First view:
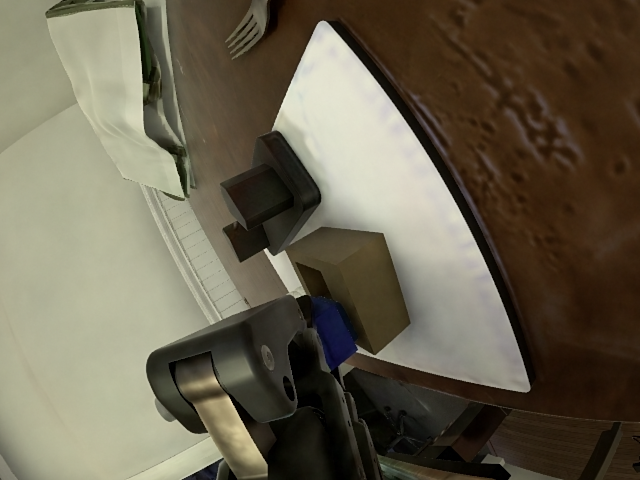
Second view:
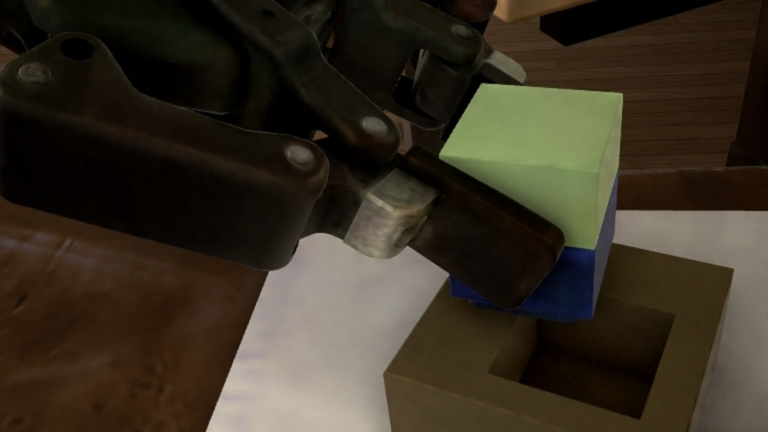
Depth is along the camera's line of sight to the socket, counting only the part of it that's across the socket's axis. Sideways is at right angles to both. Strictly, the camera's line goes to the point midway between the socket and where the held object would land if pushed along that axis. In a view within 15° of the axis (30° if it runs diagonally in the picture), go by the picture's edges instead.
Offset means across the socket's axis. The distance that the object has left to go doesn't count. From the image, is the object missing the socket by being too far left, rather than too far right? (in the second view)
Yes

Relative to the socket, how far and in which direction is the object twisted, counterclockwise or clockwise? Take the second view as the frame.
It's twisted 7° counterclockwise.

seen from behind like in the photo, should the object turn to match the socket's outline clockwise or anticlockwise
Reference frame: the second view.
clockwise

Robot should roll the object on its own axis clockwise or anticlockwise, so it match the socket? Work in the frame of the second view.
clockwise

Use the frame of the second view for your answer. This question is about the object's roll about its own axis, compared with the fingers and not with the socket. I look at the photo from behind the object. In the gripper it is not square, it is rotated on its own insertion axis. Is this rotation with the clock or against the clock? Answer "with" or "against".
against

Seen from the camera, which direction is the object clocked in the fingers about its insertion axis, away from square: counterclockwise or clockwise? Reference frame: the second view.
counterclockwise

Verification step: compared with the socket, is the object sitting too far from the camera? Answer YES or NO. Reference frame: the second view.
YES

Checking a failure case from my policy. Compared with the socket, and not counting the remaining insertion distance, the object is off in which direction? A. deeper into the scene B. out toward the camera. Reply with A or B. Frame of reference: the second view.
A

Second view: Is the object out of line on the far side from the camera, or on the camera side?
On the far side from the camera, 18.9 mm.
